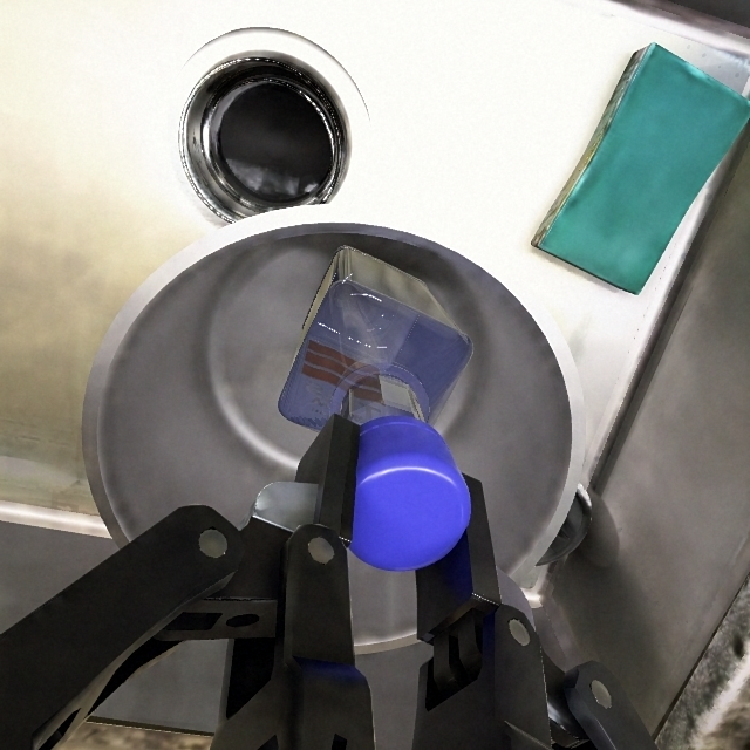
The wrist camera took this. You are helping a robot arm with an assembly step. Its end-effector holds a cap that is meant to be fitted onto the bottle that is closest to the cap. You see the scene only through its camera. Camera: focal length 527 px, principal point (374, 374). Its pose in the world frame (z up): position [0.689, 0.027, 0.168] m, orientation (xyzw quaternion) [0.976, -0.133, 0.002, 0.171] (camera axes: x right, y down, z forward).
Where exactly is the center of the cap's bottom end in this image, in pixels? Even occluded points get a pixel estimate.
(392, 470)
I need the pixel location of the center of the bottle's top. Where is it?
(384, 441)
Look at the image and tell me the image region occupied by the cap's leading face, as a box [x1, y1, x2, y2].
[332, 415, 451, 521]
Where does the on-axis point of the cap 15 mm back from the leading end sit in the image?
(401, 502)
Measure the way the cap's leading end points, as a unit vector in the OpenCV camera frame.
[-0.11, -0.32, 0.94]
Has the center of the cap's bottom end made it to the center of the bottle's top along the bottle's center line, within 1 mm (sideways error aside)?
No
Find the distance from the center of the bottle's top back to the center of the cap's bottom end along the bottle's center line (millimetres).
11.8
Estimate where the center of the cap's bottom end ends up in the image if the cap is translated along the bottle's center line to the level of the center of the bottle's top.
(389, 449)
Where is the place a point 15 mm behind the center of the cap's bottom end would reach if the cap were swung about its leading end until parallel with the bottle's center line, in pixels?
(397, 502)
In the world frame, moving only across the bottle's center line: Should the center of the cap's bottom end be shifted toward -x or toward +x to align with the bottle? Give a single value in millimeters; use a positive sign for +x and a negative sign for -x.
-0.7
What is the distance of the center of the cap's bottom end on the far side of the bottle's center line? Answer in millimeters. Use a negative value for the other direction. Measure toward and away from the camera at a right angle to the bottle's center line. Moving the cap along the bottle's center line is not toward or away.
2.7
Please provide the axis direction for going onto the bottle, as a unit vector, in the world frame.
[0.00, 0.00, -1.00]
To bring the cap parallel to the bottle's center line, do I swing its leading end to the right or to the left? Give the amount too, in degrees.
4 deg right
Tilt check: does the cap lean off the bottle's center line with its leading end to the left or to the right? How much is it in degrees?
4 deg left
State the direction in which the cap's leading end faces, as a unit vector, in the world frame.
[-0.06, 0.01, -1.00]
